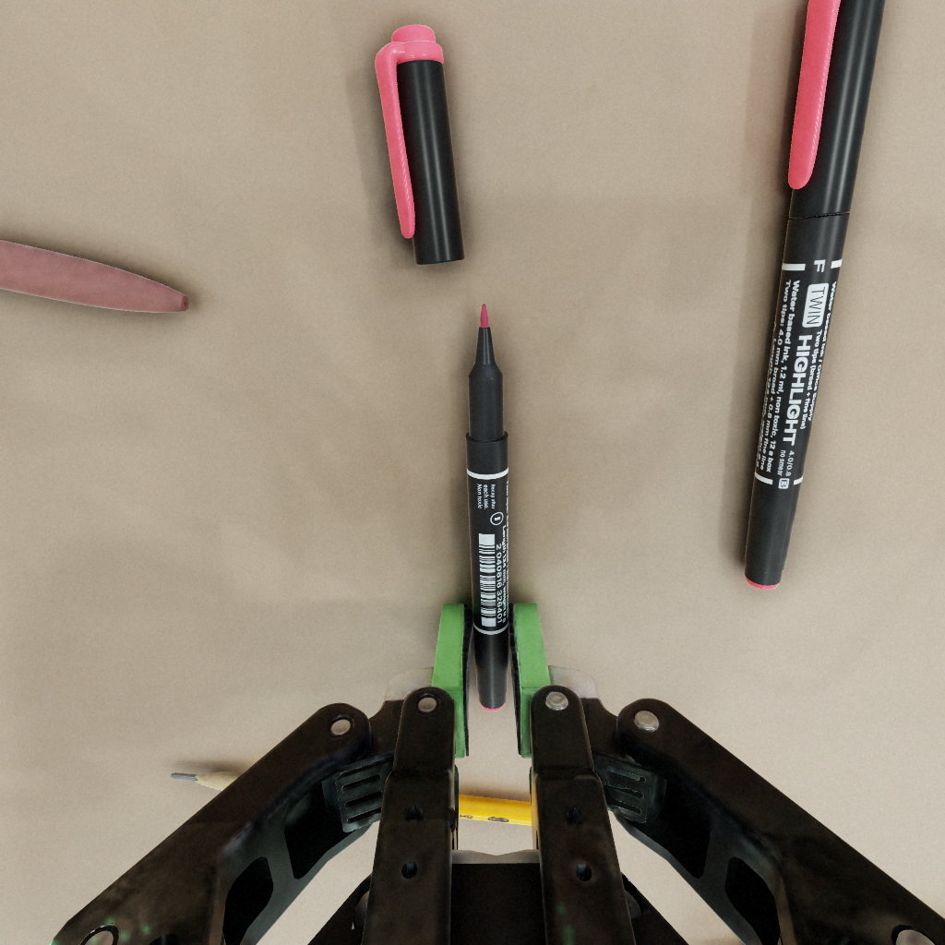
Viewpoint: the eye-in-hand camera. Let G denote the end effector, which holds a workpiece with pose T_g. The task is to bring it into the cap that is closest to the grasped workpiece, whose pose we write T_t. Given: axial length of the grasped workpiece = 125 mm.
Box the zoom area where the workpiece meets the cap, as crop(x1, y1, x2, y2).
crop(370, 220, 610, 460)
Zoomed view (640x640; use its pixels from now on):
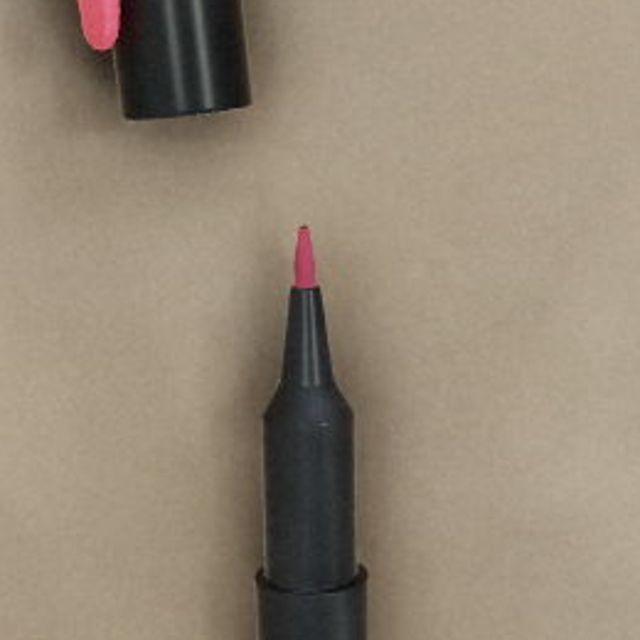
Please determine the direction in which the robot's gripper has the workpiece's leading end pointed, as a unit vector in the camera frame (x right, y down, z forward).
[-0.03, -0.91, -0.42]
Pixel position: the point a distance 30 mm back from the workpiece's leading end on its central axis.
(310, 557)
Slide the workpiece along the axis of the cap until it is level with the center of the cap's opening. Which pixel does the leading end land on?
(292, 100)
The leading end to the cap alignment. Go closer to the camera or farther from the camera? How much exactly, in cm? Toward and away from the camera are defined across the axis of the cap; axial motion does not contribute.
Can't tell exactly from this view: somewhere between 1.00 cm closer and 0.40 cm farther. A closer look or another angle would help.
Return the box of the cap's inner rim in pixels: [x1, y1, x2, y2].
[134, 106, 241, 119]
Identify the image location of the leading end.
(303, 224)
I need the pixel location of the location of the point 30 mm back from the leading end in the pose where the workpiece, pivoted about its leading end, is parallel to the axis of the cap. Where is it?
(334, 555)
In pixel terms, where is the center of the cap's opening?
(187, 112)
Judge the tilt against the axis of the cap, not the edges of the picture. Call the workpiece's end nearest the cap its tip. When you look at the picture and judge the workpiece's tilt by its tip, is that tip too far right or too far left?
The tip is too far right.
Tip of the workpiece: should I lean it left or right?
Left.
